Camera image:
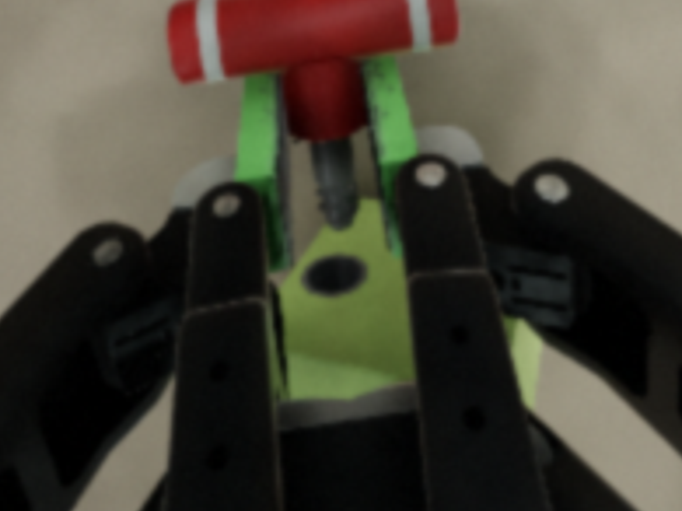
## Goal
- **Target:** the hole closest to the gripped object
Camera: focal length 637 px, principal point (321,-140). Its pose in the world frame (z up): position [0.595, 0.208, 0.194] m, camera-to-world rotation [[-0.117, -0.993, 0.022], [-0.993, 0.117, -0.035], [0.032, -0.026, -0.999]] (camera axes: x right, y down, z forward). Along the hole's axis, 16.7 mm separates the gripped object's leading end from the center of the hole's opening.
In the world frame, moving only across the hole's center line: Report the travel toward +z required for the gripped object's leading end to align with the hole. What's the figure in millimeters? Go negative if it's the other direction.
-9.7

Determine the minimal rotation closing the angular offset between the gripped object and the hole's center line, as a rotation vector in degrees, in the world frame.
[0, 0, -1]

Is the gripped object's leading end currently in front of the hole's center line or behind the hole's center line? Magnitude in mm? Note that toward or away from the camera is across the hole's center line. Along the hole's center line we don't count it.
in front, 9.7 mm

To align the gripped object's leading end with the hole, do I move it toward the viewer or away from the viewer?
away

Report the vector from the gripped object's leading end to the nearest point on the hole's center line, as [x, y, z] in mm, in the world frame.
[0.0, 3.1, -9.7]

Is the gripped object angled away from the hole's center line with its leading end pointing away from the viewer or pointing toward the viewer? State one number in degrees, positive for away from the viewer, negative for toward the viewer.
0
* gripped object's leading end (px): (341,225)
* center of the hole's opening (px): (334,274)
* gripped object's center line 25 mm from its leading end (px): (326,116)
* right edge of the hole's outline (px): (362,270)
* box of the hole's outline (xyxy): [307, 257, 361, 292]
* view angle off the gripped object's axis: 62 degrees
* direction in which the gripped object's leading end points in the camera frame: [0.13, 0.99, -0.02]
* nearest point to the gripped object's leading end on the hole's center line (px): (326,205)
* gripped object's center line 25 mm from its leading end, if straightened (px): (328,115)
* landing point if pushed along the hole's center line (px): (350,298)
